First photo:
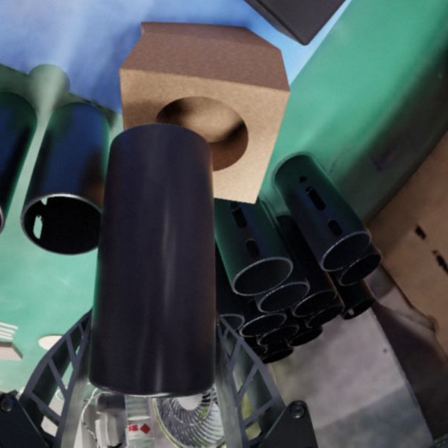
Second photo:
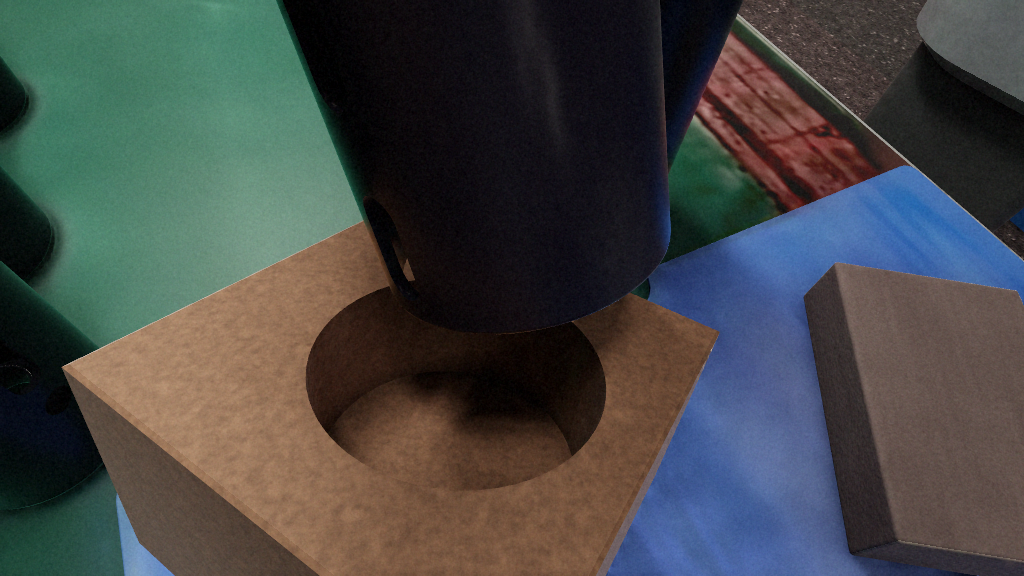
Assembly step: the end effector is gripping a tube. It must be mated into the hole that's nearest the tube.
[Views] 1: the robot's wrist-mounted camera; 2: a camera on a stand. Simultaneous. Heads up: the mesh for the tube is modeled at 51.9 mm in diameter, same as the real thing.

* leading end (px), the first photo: [160, 152]
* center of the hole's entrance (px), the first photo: [200, 137]
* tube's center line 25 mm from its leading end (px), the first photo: [158, 197]
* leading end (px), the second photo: [526, 245]
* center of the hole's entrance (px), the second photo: [461, 362]
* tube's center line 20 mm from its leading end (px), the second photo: [504, 144]
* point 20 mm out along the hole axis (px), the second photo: [471, 270]
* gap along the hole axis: 16 mm
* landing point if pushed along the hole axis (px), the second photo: [514, 314]
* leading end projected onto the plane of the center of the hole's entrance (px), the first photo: [167, 132]
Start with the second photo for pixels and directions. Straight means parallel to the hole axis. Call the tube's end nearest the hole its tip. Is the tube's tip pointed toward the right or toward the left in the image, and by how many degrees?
Toward the right, 19.2°
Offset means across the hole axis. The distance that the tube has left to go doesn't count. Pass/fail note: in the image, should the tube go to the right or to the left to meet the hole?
To the left
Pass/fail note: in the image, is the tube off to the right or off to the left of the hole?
Off to the right
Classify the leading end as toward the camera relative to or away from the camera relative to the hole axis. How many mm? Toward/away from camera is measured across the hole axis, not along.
away, 16 mm
